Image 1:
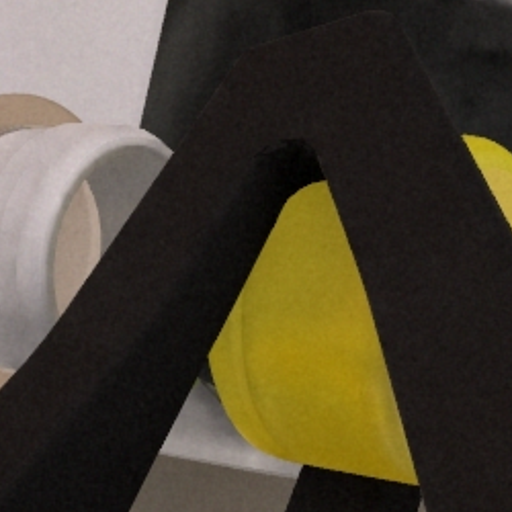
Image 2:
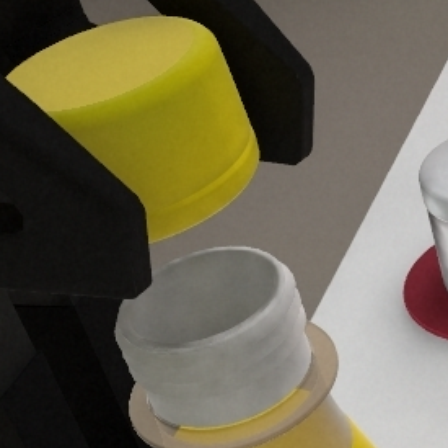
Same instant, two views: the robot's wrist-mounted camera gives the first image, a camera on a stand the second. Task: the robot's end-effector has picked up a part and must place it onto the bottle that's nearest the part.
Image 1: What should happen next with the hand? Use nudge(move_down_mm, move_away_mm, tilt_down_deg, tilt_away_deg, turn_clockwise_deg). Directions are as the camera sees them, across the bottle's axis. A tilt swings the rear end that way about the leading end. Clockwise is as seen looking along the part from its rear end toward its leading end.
nudge(-0.3, -2.5, -1, 1, 0)
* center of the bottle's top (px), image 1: (131, 262)
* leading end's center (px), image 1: (308, 288)
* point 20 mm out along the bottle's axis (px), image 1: (300, 283)
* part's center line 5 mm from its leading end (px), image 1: (353, 295)
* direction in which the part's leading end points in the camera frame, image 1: [-0.80, -0.11, 0.59]
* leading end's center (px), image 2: (148, 189)
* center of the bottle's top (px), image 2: (200, 296)
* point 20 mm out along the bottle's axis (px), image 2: (154, 174)
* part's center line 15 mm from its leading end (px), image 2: (106, 84)
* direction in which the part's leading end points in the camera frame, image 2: [0.22, 0.75, 0.63]
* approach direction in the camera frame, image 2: [0.20, 0.73, 0.65]
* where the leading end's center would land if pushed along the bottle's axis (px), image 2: (194, 307)
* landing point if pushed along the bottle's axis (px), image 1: (147, 267)
